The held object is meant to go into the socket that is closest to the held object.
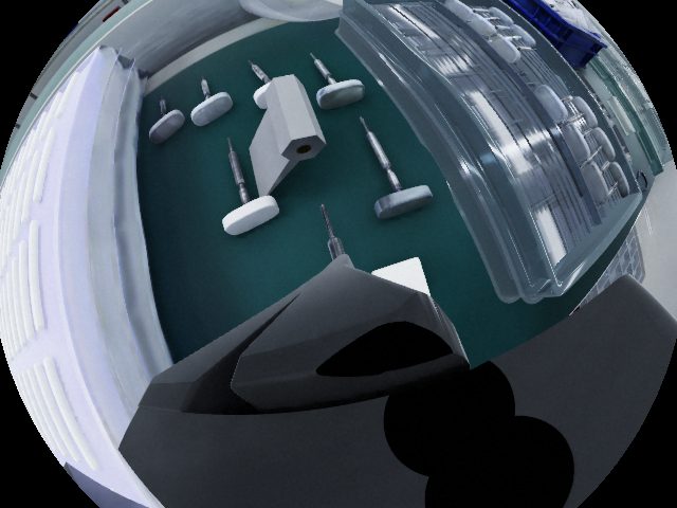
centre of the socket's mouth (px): (303, 149)

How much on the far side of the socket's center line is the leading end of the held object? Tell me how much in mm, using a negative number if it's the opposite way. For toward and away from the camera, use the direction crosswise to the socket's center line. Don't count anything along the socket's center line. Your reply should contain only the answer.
4

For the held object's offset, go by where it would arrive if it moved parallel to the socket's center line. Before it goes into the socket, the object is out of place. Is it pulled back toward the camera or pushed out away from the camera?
Pushed out
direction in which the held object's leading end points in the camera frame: [-0.29, -0.90, 0.31]
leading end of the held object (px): (322, 204)
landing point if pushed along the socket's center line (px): (305, 152)
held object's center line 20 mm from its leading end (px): (334, 242)

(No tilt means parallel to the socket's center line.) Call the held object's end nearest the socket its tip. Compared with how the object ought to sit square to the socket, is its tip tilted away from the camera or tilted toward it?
Away from the camera

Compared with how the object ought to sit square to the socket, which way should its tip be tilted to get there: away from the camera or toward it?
Toward it

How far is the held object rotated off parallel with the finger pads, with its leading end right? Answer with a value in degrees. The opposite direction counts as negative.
0
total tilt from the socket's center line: 12°
